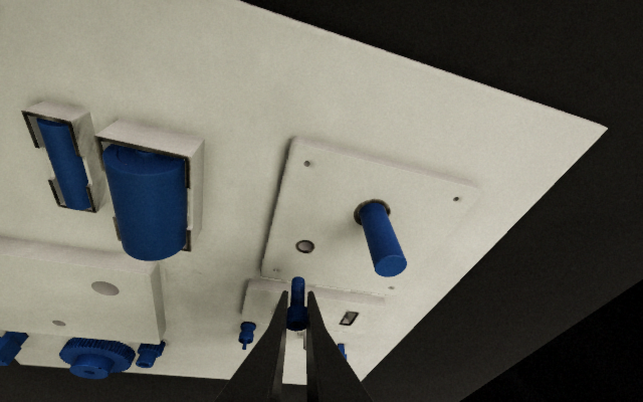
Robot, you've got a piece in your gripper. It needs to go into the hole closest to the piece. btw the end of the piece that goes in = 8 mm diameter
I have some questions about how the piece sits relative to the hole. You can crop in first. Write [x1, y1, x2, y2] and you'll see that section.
[260, 190, 400, 330]
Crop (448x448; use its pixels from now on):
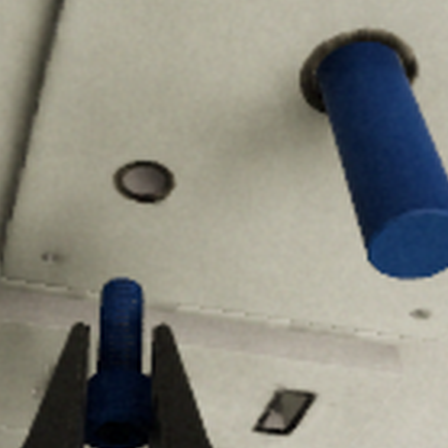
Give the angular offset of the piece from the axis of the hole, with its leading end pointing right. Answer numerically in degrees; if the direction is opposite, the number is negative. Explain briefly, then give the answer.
Leading end at x=122, y=291
20 mm back along its center line: x=119, y=388
If it were straight, that would be at x=118, y=391
The difference has a component of 0.6 px right
At about 5.92 px/mm, that's 0.6 / 5.92 = 0.1 mm
Its tail end leans asin(0.1 / 20) = 0° that way
Final answer: 0
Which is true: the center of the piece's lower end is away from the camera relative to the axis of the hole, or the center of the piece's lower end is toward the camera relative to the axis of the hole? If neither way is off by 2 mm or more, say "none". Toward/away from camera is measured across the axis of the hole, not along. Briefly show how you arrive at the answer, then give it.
Leading end at x=122, y=291, hole at x=144, y=182
Gap along the axis ≈ 23.2 mm
Pushed straight in, it lands at x=126, y=197
Its miss has a component of 15.6 px away from the camera
Scale that way ≈ 3.27 px/mm
Offset = 15.6 / 3.27 = 4.8 mm
Final answer: Away
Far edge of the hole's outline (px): x=144, y=197
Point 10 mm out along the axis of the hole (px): x=143, y=220
